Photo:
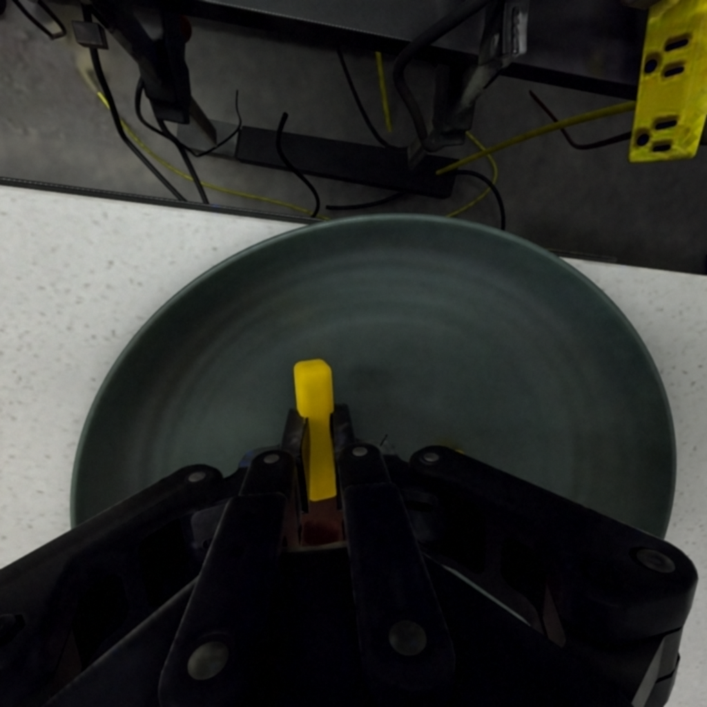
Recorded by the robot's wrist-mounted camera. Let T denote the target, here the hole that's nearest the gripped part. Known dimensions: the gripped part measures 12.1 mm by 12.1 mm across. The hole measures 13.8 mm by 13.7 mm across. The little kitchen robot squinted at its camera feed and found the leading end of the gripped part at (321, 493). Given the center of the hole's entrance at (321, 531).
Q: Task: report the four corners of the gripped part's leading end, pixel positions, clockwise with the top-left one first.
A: (304, 488), (331, 482), (339, 498), (310, 505)
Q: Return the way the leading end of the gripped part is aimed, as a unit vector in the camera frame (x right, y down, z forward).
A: [0.04, 0.96, 0.26]
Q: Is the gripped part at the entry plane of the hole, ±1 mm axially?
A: No
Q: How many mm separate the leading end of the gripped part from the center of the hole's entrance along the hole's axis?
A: 13.1 mm
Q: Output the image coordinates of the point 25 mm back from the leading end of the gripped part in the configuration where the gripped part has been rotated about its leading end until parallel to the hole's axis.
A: (323, 433)
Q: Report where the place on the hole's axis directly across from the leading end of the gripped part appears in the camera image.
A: (323, 501)
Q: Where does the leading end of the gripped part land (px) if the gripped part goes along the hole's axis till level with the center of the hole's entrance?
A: (320, 522)
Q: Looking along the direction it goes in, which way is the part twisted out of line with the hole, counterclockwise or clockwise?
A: It's twisted 13° counterclockwise out of line.
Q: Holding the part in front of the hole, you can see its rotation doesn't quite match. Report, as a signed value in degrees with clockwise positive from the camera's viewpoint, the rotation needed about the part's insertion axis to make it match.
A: +13 degrees
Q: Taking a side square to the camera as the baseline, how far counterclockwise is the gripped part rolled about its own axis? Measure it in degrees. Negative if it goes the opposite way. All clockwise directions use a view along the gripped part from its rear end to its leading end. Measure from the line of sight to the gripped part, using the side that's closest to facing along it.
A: 11
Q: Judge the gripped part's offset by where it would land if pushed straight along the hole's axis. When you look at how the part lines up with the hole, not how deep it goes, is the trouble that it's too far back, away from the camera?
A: Yes
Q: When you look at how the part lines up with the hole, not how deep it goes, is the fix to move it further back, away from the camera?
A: No
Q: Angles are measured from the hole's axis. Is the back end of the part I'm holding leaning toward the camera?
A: Yes.
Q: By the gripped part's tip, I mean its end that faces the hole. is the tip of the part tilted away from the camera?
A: yes
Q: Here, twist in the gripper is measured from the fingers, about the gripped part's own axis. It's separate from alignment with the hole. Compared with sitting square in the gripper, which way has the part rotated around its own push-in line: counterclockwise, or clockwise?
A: It has rotated counterclockwise, by 13 degrees.
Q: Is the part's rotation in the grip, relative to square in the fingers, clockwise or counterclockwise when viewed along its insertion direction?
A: Counterclockwise
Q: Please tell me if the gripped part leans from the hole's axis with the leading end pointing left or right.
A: Right
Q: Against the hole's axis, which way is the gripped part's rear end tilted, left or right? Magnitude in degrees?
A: 6° left
